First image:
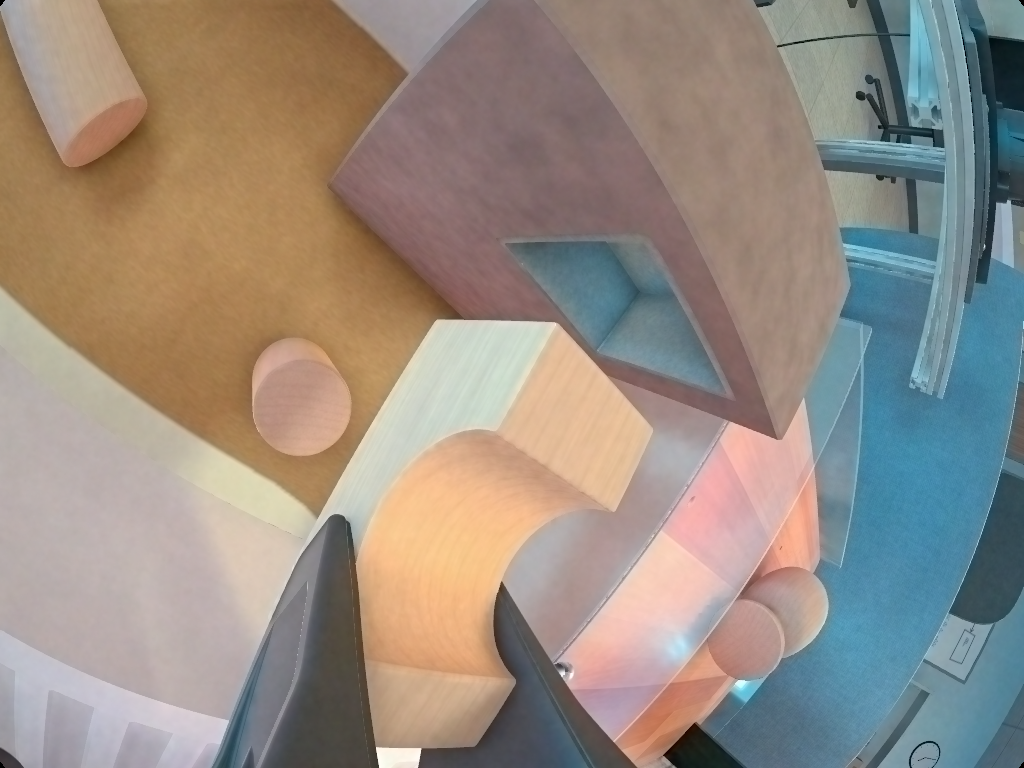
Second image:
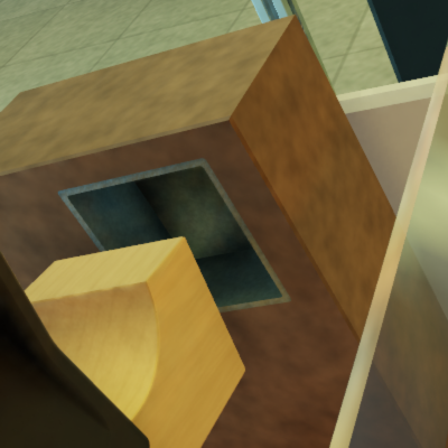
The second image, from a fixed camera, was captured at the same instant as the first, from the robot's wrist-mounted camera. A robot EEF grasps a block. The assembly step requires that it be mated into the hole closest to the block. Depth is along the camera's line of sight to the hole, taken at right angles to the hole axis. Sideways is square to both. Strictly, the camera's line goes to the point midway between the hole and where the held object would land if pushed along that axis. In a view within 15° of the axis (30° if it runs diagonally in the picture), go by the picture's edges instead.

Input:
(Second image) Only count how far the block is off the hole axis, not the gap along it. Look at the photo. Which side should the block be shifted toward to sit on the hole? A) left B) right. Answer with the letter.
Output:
A
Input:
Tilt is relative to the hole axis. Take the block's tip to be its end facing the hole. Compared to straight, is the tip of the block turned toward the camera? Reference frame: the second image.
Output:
No
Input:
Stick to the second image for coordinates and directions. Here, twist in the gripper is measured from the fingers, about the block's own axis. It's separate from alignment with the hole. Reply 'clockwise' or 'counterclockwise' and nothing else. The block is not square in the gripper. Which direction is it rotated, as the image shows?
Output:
clockwise
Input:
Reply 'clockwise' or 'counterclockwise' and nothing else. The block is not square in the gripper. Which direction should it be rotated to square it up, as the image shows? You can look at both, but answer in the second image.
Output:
counterclockwise
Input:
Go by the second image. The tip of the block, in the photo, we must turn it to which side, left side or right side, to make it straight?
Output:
left
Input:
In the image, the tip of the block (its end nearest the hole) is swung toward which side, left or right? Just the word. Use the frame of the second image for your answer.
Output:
right
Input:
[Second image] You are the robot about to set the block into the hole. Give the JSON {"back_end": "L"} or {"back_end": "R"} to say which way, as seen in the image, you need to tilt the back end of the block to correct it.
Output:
{"back_end": "R"}
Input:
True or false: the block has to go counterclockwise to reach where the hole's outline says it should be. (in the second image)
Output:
True.
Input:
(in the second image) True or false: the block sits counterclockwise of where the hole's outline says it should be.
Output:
False.
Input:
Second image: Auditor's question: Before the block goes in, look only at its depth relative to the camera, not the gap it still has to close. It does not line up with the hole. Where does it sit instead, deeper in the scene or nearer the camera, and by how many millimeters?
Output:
Deeper in the scene, 3.5 mm
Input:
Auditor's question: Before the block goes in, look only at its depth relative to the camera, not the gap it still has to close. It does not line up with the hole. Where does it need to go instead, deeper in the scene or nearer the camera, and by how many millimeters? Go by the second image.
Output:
Nearer the camera, 3.5 mm
